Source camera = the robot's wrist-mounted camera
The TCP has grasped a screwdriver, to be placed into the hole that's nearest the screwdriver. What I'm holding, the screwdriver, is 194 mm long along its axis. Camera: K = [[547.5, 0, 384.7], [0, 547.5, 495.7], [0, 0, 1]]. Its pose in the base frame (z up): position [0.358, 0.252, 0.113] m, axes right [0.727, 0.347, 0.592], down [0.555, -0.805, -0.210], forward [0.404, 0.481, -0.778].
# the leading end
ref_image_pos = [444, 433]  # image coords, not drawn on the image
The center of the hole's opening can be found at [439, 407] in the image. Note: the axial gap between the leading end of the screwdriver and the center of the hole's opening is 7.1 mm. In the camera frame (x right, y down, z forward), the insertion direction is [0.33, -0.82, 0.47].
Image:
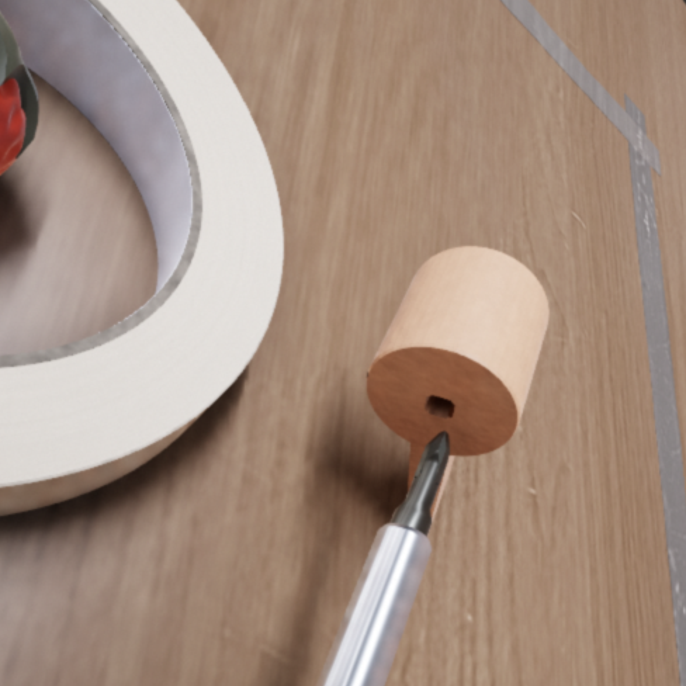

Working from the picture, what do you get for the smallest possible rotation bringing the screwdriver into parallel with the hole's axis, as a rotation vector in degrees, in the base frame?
[-4, 0, -2]
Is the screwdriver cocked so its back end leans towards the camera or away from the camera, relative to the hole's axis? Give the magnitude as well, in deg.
4 deg away
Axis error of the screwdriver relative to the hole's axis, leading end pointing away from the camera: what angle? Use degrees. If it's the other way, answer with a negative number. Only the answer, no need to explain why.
-4
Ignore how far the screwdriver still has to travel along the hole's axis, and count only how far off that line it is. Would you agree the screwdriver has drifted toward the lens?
Yes
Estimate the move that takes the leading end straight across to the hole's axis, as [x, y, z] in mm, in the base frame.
[-0.4, 0.0, -3.9]
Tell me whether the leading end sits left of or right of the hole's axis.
Right
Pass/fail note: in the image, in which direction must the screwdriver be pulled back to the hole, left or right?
Left
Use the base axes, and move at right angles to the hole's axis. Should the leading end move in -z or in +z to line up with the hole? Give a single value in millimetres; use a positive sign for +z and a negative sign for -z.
-3.9
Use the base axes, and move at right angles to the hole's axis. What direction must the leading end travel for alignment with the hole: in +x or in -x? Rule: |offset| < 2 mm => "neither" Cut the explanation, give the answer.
neither
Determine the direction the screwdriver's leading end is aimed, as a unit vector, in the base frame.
[-0.05, 1.00, 0.06]
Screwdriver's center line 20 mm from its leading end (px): [403, 541]
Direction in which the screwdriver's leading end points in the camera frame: [0.35, -0.84, 0.41]
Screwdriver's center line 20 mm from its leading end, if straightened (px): [405, 538]
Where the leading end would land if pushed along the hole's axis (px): [456, 400]
